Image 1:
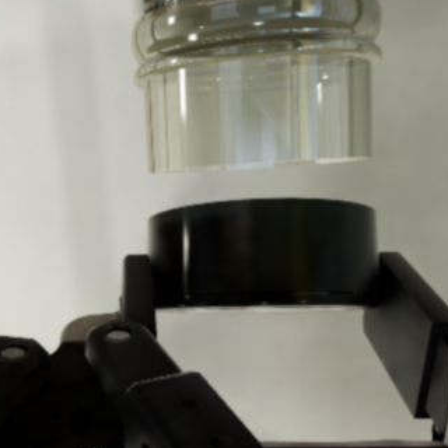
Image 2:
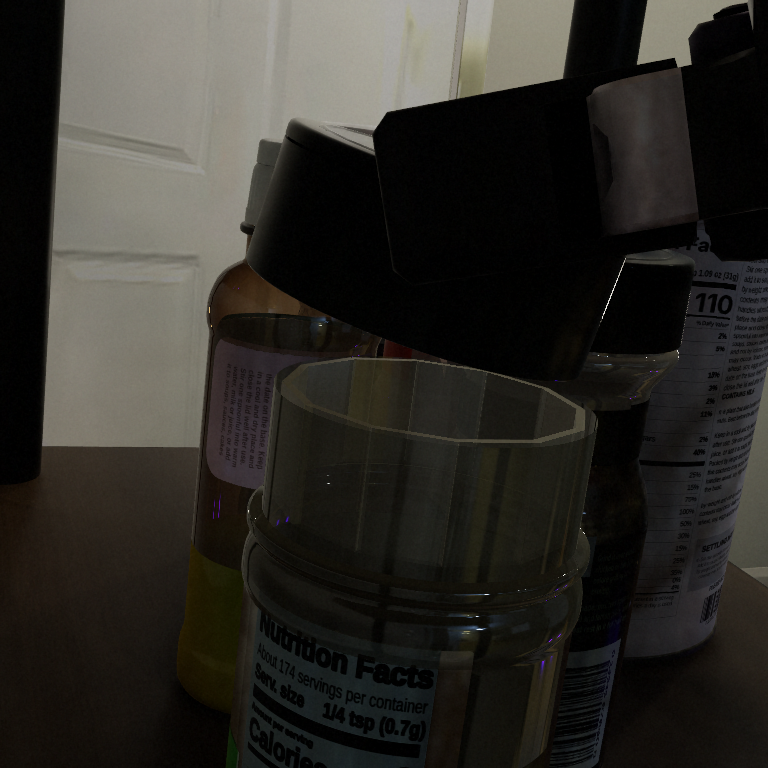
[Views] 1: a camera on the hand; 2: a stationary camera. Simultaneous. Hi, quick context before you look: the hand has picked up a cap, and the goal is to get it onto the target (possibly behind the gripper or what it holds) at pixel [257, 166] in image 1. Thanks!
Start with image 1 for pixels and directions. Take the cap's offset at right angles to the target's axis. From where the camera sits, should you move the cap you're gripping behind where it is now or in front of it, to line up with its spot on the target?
In front
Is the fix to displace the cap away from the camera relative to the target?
No
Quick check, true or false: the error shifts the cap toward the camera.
False
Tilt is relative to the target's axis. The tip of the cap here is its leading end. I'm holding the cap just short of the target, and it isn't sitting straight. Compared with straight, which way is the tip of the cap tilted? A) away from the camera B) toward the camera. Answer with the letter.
A
